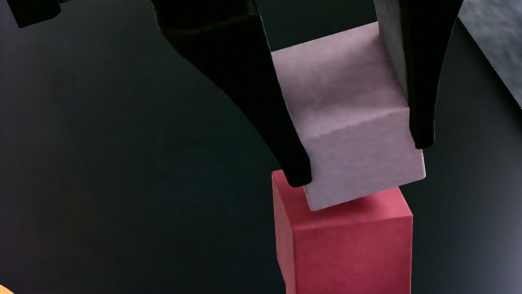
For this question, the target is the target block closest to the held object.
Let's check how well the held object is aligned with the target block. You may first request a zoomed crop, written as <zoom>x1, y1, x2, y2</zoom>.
<zoom>220, 0, 490, 270</zoom>
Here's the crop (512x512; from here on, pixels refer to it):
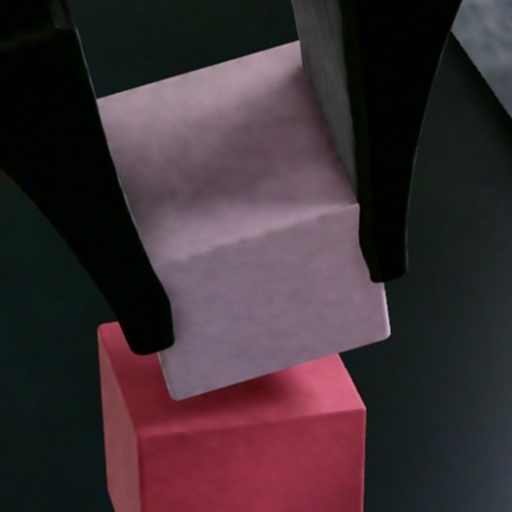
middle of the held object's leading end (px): (252, 287)
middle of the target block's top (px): (226, 360)
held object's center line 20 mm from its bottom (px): (235, 206)
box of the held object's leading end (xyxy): [121, 177, 394, 405]
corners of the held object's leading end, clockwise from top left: (121, 239), (328, 177), (394, 338), (173, 405)
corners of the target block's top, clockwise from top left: (94, 317), (308, 290), (369, 407), (135, 438)
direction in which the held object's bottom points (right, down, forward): [0.20, 0.61, 0.76]
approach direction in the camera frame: [0.04, 0.86, 0.51]
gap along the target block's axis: 14.2 mm
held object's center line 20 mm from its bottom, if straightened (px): (252, 175)
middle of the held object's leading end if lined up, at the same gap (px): (225, 285)
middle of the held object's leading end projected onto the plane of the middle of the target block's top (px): (252, 362)
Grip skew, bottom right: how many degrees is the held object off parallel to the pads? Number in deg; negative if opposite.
-0.1
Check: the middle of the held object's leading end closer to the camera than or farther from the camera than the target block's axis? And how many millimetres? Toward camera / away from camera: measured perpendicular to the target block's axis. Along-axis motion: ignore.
0.5 mm closer
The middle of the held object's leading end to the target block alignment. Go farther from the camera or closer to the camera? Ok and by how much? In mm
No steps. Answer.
0.5 mm farther
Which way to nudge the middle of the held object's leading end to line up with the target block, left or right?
left
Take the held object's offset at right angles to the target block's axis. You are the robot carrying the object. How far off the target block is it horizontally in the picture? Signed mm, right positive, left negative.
+4.3 mm
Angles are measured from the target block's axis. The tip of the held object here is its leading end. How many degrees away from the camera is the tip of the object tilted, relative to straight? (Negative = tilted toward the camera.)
20.5°
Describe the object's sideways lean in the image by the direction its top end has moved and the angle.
Left, 7.6°
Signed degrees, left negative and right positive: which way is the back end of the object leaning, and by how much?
-7.6°
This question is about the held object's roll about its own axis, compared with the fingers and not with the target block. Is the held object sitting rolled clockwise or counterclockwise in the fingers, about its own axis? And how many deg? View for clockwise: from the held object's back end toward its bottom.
0.4 deg clockwise
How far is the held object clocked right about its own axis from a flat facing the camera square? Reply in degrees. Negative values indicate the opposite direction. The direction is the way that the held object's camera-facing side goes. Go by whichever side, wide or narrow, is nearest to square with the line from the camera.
6.0
